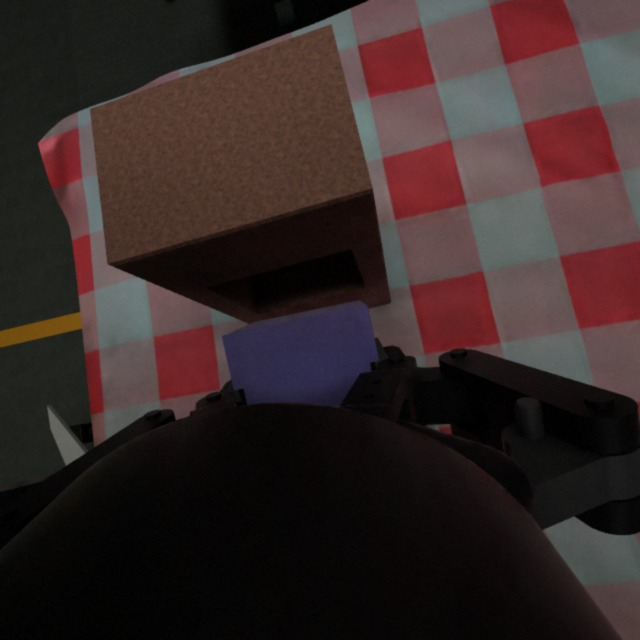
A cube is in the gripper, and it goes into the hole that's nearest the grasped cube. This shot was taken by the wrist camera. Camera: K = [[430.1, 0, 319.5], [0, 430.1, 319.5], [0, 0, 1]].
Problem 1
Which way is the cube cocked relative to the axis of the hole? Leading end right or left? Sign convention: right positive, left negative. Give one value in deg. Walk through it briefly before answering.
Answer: Leading end at [300, 314]
30 mm back along its center line: [316, 387]
If it were straight, that would be at [315, 389]
The difference has a component of 1.1 px right
At about 2.56 px/mm, that's 1.1 / 2.56 = 0.4 mm
Its back end leans asin(0.4 / 30) = 1° that way, so its leading end points left
Answer: -1
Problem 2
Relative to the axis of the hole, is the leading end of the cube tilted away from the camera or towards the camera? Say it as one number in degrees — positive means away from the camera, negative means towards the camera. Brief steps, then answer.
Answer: If it were straight, the cube would be seen about 77° from end-on
It's seen about 92° from end-on
Its back end leans 92 - 77 = 15° away from the camera, so its leading end points towards the camera
Answer: -15
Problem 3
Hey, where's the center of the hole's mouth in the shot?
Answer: [296, 287]
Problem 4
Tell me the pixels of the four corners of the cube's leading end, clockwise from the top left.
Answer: [220, 334], [253, 322], [360, 299], [367, 303]
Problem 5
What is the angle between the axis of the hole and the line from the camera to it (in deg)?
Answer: 74°
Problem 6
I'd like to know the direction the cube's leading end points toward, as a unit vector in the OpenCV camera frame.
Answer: [-0.21, -0.98, -0.06]
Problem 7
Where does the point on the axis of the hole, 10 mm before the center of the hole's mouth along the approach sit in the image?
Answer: [301, 310]
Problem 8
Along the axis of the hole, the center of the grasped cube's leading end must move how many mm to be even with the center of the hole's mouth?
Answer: 12.4 mm
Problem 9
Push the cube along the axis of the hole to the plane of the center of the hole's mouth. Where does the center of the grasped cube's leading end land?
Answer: [294, 284]
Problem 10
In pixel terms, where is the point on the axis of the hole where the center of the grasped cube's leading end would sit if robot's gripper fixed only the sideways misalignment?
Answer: [302, 316]
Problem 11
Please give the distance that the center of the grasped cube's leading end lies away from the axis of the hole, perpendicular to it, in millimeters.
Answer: 4.1 mm
